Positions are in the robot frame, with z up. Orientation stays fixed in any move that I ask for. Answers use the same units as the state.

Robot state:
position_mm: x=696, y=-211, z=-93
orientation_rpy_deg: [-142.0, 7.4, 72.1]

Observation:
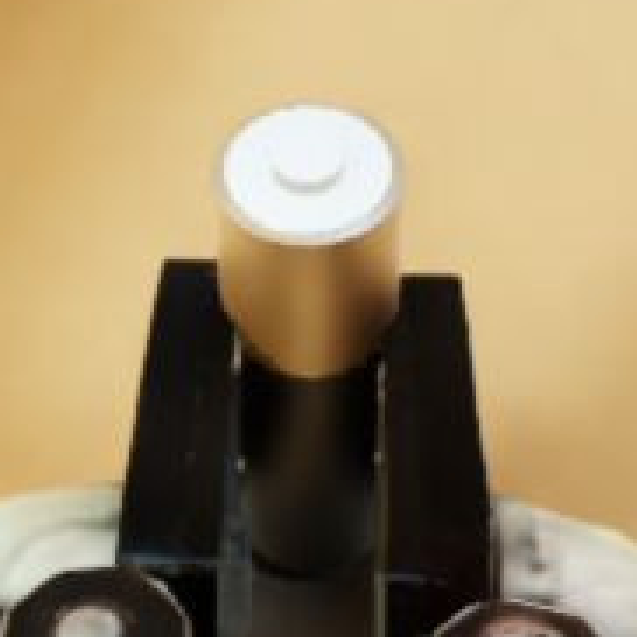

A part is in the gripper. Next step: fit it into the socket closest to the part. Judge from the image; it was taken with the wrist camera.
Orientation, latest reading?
[-142.0, 7.4, 72.1]

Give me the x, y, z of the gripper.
x=696, y=-211, z=-93
